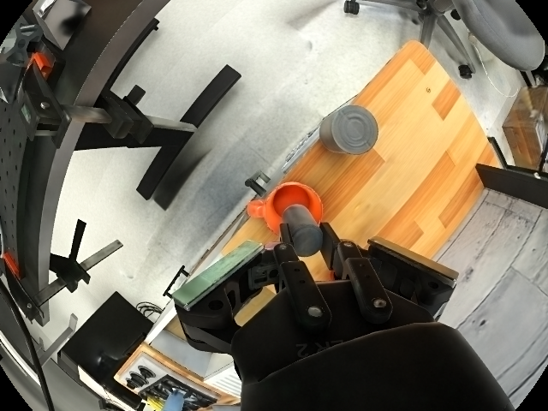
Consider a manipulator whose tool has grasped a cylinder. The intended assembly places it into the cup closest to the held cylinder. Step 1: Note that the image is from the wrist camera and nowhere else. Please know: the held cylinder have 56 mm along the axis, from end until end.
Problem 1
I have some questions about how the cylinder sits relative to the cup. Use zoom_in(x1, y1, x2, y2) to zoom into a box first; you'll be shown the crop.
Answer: zoom_in(230, 160, 330, 260)
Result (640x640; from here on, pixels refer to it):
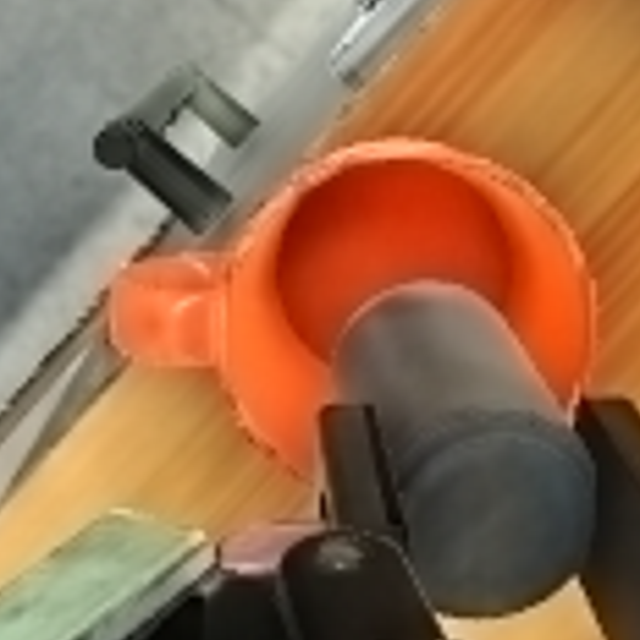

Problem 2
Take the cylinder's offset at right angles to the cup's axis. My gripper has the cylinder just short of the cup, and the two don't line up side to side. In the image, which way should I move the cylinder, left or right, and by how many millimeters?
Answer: Left, 1.5 mm

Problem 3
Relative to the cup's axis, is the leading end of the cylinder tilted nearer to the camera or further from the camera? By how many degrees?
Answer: Nearer, 2°

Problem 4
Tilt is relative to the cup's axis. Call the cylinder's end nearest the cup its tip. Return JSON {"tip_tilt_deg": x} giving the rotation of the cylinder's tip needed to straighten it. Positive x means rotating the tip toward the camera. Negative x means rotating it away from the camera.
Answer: {"tip_tilt_deg": -2}

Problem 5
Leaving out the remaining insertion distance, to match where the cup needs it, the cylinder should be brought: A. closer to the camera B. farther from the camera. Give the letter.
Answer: A

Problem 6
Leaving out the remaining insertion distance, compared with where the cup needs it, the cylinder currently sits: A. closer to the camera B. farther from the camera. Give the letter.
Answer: B

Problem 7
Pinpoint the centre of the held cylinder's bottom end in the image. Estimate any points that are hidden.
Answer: x=424, y=369

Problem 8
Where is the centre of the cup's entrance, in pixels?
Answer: x=406, y=336

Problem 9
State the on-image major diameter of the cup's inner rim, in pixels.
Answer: 361 px

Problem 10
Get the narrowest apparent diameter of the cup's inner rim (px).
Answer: 340 px

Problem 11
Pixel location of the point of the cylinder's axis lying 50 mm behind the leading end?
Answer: x=485, y=512

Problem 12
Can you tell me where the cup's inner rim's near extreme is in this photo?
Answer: x=369, y=161

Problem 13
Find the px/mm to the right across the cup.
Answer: 6.7

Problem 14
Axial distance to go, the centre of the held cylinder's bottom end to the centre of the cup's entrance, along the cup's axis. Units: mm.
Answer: Can't tell exactly at this size: roughly 0 to 6 mm. A closer look would help.

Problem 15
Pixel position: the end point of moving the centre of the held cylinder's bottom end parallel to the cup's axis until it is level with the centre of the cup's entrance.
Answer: x=423, y=365

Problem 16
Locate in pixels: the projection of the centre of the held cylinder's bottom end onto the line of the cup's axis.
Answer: x=407, y=340
